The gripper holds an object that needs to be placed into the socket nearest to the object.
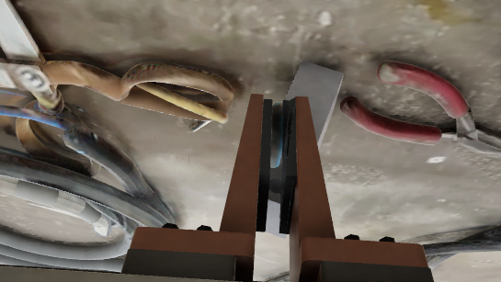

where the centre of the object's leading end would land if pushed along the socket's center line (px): (272, 172)
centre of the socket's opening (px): (276, 185)
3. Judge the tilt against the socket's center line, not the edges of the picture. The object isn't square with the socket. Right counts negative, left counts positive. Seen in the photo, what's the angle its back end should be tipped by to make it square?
-2°
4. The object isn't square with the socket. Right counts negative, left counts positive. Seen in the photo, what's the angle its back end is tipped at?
2°
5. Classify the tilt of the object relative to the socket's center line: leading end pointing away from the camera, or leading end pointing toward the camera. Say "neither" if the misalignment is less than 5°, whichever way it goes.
toward
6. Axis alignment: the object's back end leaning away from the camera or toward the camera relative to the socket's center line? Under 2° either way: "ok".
away
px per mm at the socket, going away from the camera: 2.3
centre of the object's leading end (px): (273, 165)
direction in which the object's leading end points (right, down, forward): [-0.03, 0.72, 0.69]
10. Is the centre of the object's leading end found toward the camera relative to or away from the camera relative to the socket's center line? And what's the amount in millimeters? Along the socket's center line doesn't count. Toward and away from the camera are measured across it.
away, 5.4 mm
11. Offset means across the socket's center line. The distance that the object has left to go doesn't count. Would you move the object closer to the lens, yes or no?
Yes
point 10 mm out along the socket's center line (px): (278, 173)
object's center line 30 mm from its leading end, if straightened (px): (279, 118)
